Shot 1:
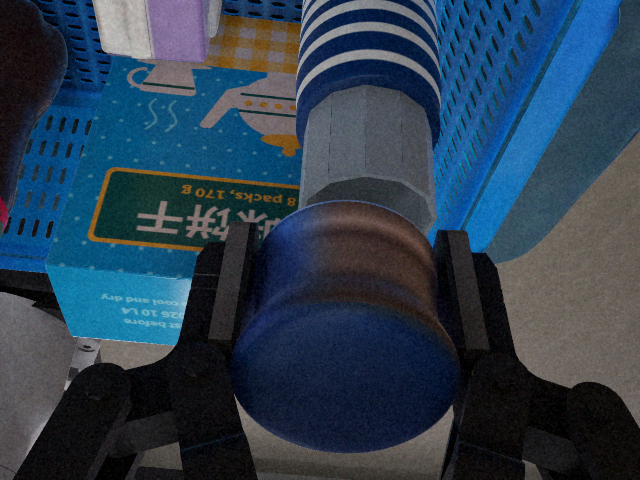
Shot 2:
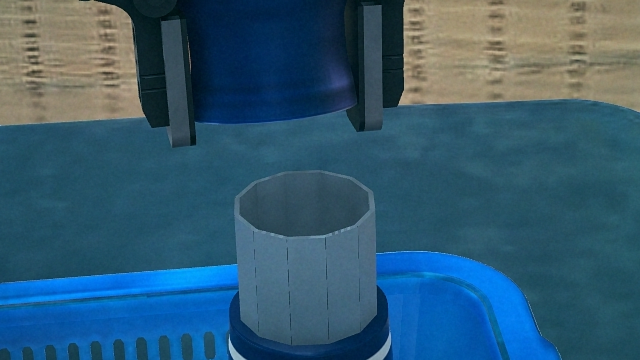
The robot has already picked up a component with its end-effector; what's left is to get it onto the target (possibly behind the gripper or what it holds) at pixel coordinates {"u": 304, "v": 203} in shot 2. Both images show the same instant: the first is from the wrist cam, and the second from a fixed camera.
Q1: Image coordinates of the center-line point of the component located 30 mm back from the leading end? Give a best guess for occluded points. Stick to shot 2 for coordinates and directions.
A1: (263, 2)
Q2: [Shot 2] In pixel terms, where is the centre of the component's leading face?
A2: (273, 109)
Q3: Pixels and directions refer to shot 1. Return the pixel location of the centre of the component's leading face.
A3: (345, 275)
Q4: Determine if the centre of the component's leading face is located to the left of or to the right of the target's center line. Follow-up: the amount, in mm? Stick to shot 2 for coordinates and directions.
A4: Left, 7.5 mm
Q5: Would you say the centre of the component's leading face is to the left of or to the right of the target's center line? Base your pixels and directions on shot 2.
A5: Left
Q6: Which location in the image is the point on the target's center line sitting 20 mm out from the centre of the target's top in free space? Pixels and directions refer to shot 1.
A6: (366, 276)
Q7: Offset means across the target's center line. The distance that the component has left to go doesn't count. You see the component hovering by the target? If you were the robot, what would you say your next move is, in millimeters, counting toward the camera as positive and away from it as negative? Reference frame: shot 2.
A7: +8.3 mm
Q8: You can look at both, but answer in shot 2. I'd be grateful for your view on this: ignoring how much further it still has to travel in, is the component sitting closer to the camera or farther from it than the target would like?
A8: farther
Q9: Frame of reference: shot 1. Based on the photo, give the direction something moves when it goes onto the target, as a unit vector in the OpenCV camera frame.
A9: [0.05, -0.82, 0.57]
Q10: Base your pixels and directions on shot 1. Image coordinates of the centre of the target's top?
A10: (366, 218)
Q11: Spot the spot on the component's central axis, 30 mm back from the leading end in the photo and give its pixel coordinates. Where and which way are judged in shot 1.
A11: (344, 362)
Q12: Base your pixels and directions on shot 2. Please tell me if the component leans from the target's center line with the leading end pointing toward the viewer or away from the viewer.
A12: Toward
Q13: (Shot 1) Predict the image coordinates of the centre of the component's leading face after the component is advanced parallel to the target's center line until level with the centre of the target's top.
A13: (348, 197)
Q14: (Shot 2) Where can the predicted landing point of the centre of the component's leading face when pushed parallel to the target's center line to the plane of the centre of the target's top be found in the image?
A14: (277, 190)
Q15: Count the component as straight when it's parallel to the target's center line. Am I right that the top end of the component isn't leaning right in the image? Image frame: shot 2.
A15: Yes
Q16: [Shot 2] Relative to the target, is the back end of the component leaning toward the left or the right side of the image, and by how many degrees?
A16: Toward the left side, 3 degrees
